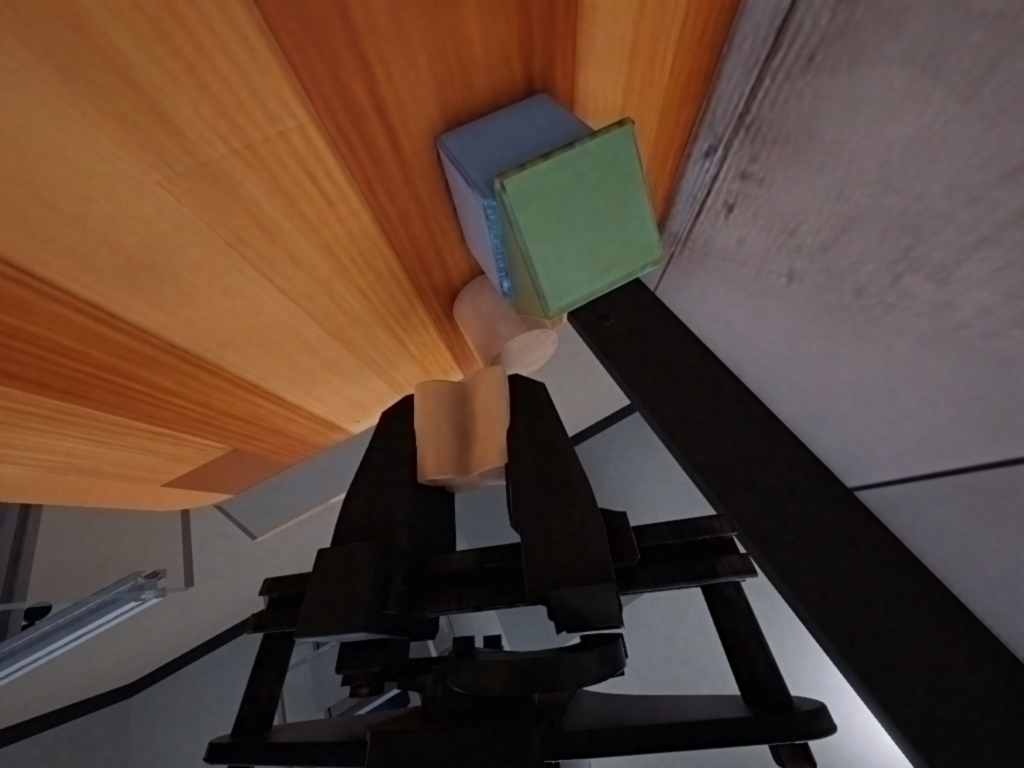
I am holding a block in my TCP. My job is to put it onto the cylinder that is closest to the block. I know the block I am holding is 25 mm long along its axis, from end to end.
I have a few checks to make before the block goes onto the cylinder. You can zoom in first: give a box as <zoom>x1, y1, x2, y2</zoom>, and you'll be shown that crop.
<zoom>190, 80, 690, 580</zoom>
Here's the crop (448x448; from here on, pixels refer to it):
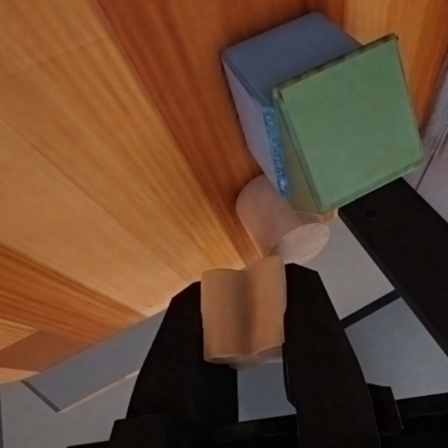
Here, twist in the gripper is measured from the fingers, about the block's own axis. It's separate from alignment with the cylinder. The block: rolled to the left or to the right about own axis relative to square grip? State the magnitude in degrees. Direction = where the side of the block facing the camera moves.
0°
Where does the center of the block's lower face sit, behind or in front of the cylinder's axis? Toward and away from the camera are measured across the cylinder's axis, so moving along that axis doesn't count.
In front
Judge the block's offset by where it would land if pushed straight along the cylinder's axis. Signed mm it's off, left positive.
19 mm
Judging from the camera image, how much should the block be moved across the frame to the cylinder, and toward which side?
19 mm toward the right
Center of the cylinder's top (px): [298, 249]
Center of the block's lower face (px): [253, 279]
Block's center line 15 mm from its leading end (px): [256, 324]
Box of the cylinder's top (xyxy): [265, 223, 330, 272]
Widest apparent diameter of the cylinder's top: 73 px
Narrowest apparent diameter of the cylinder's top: 34 px
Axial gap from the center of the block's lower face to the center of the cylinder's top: 11 mm
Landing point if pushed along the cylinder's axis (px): [240, 254]
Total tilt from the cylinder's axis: 20°
